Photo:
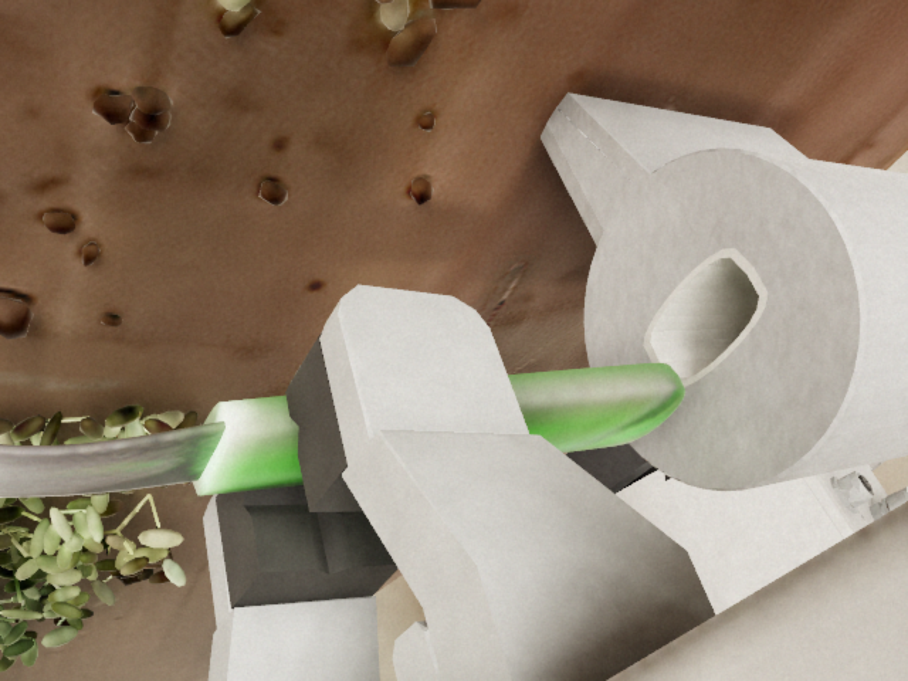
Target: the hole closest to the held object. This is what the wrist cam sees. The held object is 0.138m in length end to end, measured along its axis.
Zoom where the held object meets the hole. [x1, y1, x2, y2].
[440, 210, 850, 620]
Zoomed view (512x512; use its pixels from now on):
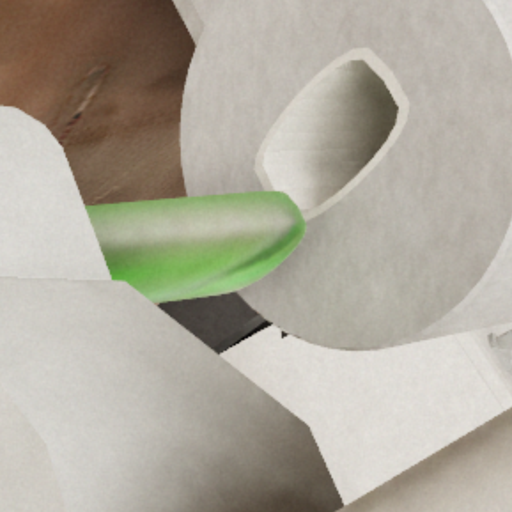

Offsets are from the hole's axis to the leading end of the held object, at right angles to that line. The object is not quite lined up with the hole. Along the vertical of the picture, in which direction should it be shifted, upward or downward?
Upward

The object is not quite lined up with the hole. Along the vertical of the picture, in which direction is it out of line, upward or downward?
Downward

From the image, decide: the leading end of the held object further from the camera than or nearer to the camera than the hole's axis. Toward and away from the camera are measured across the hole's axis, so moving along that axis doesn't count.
further

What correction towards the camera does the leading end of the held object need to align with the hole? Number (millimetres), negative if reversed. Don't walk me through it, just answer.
5.7

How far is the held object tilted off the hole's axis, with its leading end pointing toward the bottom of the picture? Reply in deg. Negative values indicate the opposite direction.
0

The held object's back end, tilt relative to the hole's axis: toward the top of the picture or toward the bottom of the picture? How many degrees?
0°

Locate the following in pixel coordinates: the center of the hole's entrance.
(326, 138)

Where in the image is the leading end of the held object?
(282, 239)

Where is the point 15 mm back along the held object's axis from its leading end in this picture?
(194, 247)

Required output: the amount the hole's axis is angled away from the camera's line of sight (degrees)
39°

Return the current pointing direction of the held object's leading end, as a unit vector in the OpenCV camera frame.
[0.81, -0.02, 0.59]

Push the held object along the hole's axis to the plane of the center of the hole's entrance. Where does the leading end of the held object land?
(297, 237)

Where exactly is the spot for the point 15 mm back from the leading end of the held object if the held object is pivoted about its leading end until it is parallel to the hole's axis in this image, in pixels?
(194, 248)

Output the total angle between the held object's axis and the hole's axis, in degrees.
1°
